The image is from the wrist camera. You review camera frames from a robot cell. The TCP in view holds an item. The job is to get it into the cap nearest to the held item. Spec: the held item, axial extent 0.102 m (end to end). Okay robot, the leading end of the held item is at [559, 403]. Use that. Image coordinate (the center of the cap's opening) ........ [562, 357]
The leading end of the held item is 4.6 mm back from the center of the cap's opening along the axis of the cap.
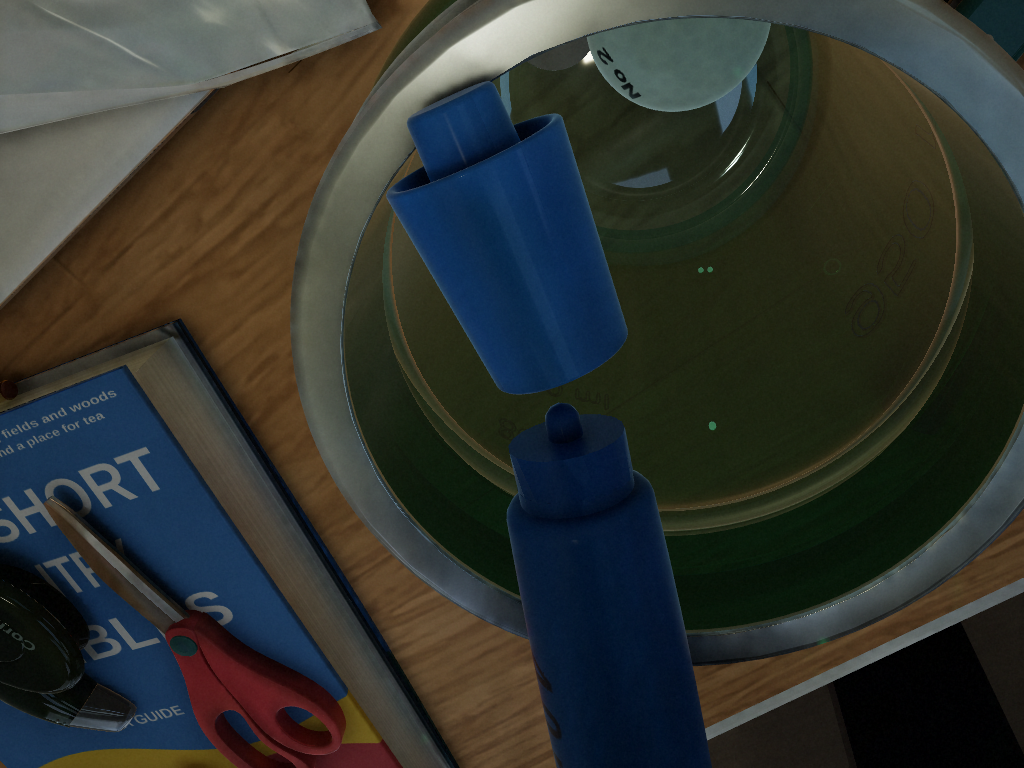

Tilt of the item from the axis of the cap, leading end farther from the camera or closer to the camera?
Farther
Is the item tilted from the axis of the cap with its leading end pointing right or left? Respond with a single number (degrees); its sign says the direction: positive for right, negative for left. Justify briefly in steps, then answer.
Leading end at [559, 403]
30 mm back along its center line: [610, 650]
If it were straight, that would be at [658, 623]
The difference has a component of 54.0 px left
At about 8.78 px/mm, that's 54.0 / 8.78 = 6.2 mm
Its back end leans asin(6.2 / 30) = 12° that way, so its leading end points right
Final answer: 12
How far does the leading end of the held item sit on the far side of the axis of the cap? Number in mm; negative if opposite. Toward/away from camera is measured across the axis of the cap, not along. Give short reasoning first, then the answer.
Leading end at [559, 403], cap at [562, 357]
Gap along the axis ≈ 4.6 mm
Pushed straight in, it lands at [541, 365]
Its miss has a component of 1.2 px farther from the camera
Scale that way ≈ 3.41 px/mm
Offset = 1.2 / 3.41 = 0.4 mm
Final answer: 0.4
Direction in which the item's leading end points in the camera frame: [-0.21, -0.93, -0.29]
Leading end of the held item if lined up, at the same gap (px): [579, 396]
